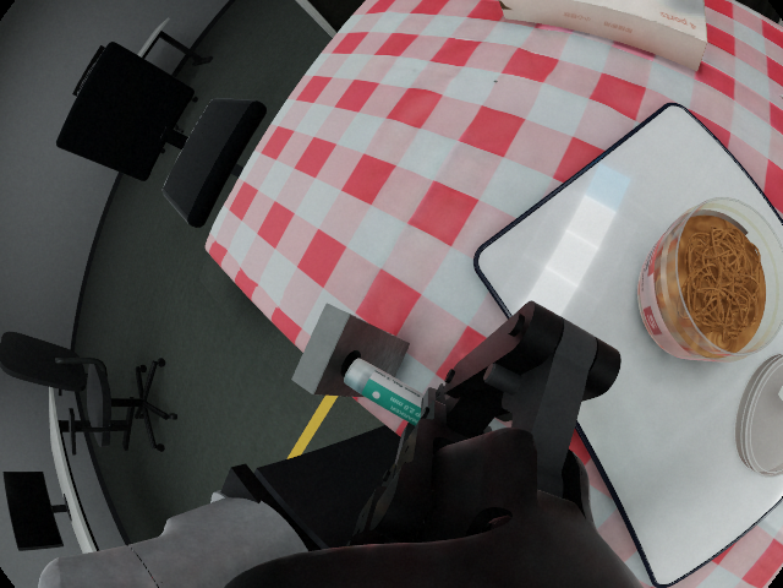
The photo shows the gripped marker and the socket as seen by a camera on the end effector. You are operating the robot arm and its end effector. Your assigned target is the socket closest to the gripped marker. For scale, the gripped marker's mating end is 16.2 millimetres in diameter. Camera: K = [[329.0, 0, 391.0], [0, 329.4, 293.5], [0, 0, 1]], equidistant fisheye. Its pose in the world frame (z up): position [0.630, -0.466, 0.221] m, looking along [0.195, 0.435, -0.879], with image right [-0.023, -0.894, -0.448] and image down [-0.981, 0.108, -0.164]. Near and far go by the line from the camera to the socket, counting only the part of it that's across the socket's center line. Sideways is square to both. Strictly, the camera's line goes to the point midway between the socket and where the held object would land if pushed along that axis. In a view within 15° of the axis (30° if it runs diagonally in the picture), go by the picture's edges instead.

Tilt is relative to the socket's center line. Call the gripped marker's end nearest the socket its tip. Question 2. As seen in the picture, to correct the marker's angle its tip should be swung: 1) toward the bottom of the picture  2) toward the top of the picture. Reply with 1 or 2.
1
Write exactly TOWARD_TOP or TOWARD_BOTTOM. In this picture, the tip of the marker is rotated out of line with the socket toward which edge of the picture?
TOWARD_TOP
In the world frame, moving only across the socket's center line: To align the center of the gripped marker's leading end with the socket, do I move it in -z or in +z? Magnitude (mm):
-z, 8.1 mm
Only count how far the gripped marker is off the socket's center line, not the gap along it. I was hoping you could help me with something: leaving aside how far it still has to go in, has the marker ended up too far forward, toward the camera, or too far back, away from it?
forward
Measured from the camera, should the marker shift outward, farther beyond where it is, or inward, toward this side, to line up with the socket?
Outward
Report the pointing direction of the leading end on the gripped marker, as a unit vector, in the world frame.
[0.52, 0.81, 0.28]
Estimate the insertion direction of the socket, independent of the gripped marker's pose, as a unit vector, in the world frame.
[0.42, 0.91, 0.00]
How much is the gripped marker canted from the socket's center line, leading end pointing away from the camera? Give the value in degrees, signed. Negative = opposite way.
-18
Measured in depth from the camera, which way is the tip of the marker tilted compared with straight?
Toward the camera
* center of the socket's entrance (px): (351, 364)
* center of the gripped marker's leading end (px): (350, 369)
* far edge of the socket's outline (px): (357, 368)
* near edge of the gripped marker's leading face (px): (347, 368)
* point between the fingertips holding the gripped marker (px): (434, 423)
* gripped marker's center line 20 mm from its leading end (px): (383, 389)
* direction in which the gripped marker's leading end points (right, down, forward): [-0.86, -0.46, 0.21]
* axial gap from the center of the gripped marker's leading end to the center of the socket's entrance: 5.6 mm
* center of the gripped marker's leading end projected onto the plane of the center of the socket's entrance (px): (342, 365)
